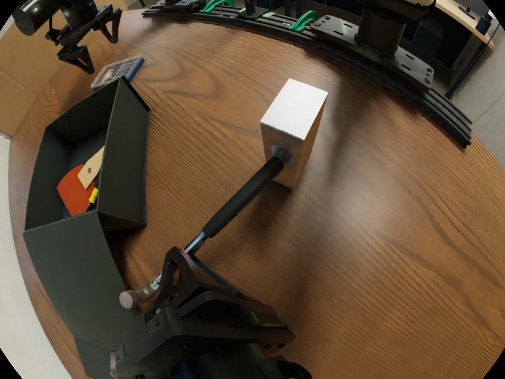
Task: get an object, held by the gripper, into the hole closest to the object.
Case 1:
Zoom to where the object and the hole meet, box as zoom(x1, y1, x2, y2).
zoom(210, 110, 340, 240)
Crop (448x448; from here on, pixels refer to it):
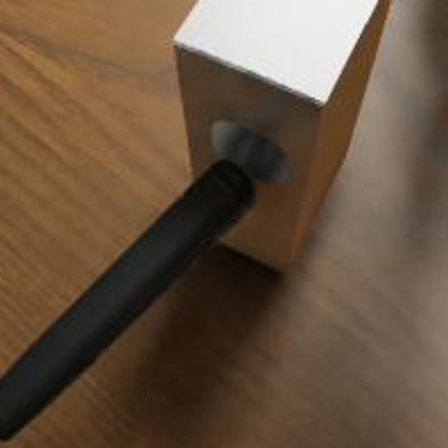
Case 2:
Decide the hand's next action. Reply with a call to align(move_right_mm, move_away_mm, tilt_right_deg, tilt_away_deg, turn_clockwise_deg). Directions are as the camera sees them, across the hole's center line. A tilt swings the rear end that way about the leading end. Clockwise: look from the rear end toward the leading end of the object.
align(-1.4, -5.8, 16, -14, 0)
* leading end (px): [245, 173]
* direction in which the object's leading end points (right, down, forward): [0.71, -0.70, -0.05]
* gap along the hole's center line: 2.1 mm
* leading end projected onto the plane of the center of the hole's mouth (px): [249, 166]
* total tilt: 21°
